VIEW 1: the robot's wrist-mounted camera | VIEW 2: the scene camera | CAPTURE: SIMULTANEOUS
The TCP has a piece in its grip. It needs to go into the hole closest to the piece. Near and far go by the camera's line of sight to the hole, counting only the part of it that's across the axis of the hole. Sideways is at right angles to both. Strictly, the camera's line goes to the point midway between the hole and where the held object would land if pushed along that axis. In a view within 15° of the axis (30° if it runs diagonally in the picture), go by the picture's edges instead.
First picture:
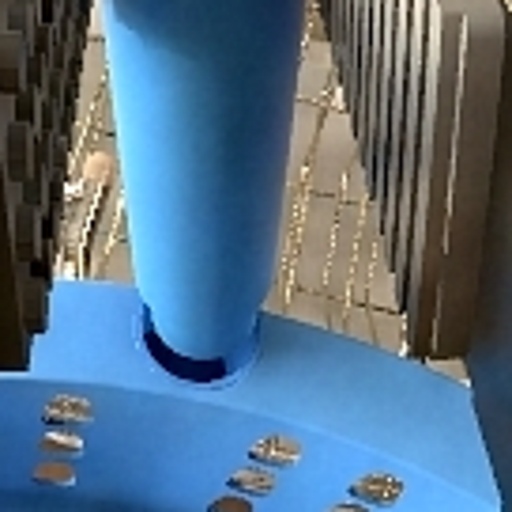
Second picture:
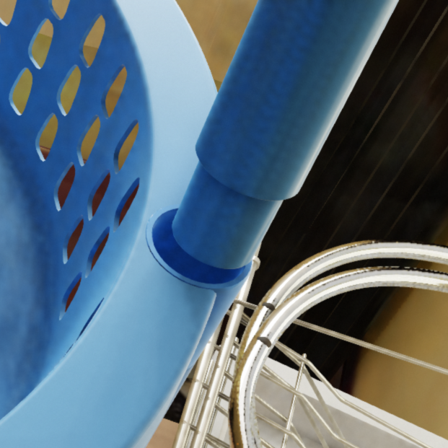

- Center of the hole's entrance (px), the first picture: [200, 326]
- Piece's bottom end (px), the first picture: [204, 312]
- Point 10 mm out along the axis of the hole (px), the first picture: [211, 305]
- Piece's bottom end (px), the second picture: [211, 241]
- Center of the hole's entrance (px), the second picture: [199, 244]
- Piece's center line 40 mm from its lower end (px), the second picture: [295, 66]
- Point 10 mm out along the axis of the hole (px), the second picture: [217, 210]
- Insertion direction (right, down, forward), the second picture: [-0.30, 0.65, 0.70]
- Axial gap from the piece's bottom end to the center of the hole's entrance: 2.0 mm
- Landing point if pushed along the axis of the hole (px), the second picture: [208, 248]
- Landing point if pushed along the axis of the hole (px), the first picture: [202, 316]
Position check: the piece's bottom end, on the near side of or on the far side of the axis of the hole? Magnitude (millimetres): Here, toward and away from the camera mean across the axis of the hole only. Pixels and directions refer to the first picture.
Far side, 1.8 mm
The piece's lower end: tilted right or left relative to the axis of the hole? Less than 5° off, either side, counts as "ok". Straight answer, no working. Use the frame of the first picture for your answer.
Right
